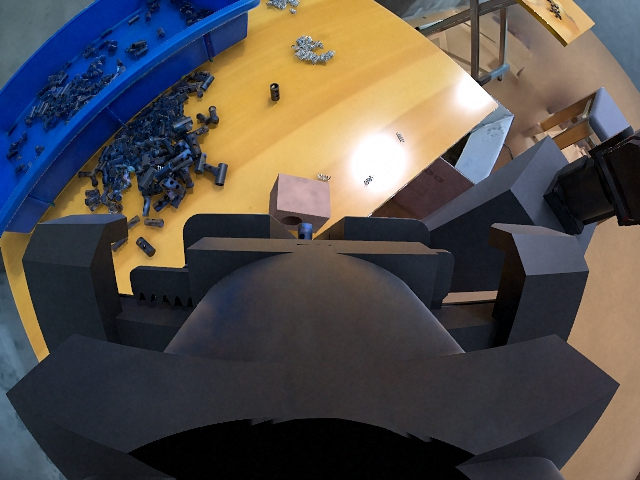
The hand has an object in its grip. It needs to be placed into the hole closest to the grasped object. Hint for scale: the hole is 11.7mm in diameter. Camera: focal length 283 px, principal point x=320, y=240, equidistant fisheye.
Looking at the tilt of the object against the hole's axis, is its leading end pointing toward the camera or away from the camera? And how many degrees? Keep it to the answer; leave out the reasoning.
toward, 17 deg
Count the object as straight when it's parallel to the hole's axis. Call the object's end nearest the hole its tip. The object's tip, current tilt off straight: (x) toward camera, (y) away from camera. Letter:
x
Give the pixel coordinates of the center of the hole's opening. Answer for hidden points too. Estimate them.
x=291, y=220
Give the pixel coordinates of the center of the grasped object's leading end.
x=305, y=224
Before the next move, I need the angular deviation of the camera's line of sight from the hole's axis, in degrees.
64 deg
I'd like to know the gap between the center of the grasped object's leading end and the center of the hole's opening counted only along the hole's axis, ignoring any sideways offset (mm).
2.3 mm
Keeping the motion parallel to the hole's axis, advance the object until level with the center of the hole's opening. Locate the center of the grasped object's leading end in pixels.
x=305, y=220
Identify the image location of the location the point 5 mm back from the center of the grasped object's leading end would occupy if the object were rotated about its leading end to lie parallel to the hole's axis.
x=305, y=232
